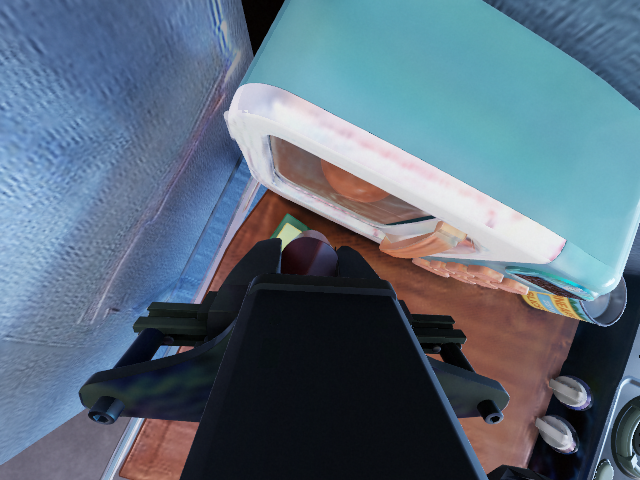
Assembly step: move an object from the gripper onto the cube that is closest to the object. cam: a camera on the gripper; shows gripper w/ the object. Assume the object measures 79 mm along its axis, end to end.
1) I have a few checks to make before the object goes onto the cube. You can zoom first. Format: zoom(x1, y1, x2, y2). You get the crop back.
zoom(250, 170, 390, 310)
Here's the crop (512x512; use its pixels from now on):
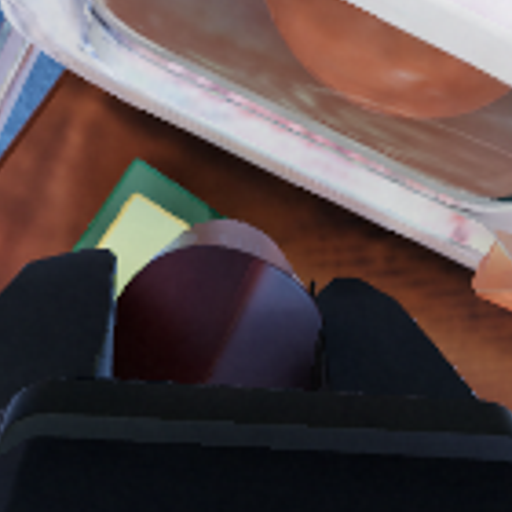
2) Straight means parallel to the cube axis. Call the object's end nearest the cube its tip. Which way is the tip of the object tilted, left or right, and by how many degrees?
Right, 8 degrees
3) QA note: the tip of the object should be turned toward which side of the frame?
Left
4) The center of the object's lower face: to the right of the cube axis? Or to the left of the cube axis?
right
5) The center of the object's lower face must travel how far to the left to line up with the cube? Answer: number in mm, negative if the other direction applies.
12.4
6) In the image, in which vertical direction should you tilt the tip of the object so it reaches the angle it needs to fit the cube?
Down
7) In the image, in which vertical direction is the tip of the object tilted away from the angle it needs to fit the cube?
Up
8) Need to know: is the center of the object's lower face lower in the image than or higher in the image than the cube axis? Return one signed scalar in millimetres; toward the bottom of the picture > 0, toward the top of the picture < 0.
-0.3
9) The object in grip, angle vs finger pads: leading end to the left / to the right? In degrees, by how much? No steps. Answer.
right, 3°
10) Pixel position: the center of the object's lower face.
(222, 288)
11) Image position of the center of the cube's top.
(157, 288)
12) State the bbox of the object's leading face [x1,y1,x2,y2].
[153, 219, 291, 356]
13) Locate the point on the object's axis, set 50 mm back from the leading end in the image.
(217, 331)
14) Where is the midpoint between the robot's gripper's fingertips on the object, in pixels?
(213, 341)
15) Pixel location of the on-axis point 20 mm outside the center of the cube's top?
(161, 291)
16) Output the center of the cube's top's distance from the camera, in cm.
17.8 cm
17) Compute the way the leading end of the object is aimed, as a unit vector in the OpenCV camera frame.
[-0.02, -0.08, 1.00]
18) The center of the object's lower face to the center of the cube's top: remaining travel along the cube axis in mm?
Unclear when looking along the axis: probably 1 to 20 mm. A look from the side would help.
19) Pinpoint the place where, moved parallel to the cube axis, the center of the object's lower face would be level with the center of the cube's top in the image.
(217, 287)
